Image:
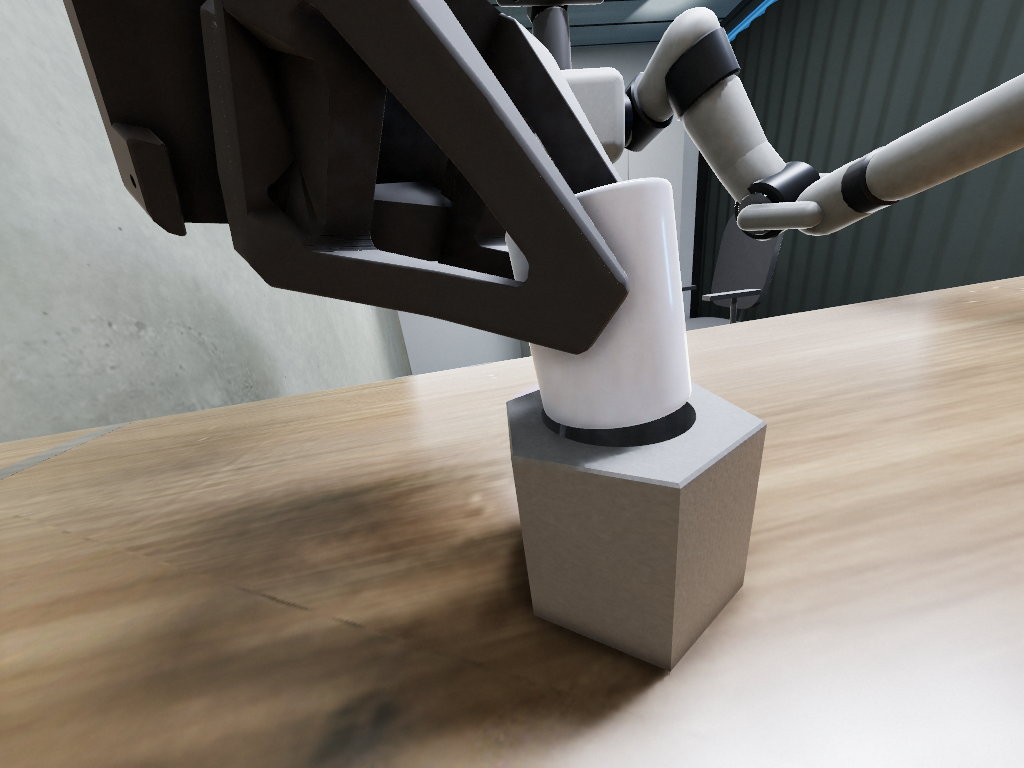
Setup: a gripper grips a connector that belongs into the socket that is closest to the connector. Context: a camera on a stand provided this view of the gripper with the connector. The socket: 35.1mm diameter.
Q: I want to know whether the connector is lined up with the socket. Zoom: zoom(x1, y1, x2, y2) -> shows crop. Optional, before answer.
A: zoom(480, 270, 730, 520)
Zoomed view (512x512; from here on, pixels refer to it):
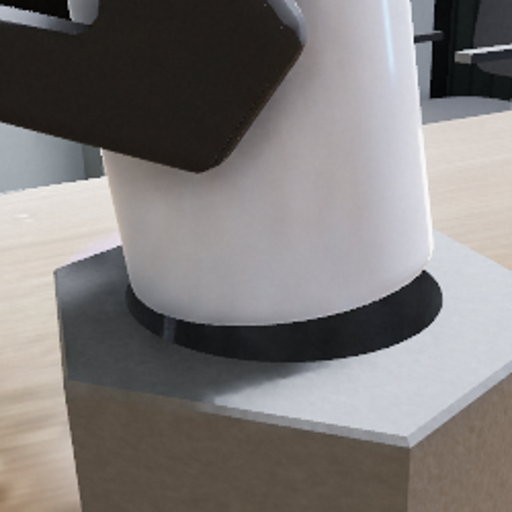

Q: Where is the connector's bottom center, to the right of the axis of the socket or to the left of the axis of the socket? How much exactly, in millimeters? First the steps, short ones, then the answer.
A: Bottom at (272, 267), socket at (272, 284)
Gap along the axis ≈ 2.3 mm
Pushed straight in, it lands at (273, 285)
Its miss has a component of 0.4 px right
Scale that way ≈ 8.83 px/mm
Offset = 0.4 / 8.83 = 0.0 mm
Answer: 0.0 mm

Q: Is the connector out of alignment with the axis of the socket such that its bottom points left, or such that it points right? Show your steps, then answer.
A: Bottom at (272, 267)
10 mm back along its center line: (259, 185)
If it were straight, that would be at (270, 185)
The difference has a component of 11.4 px left
At about 9.26 px/mm, that's 11.4 / 9.26 = 1.2 mm
Its upper end leans asin(1.2 / 10) = 7° that way, so its bottom points right
Answer: right

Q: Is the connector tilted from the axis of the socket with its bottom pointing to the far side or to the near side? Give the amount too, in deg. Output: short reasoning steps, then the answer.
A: If it were straight, the connector would be seen about 67° from end-on
It's seen about 69° from end-on
Its upper end leans 69 - 67 = 2° to the far side, so its bottom points to the near side
Answer: near side, 2 degrees
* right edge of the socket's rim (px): (439, 284)
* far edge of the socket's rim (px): (271, 233)
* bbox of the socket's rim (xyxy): [125, 233, 442, 362]
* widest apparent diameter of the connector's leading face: 302 px
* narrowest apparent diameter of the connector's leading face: 104 px
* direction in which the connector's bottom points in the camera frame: [0.23, 0.94, 0.25]
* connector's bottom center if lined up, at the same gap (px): (272, 266)
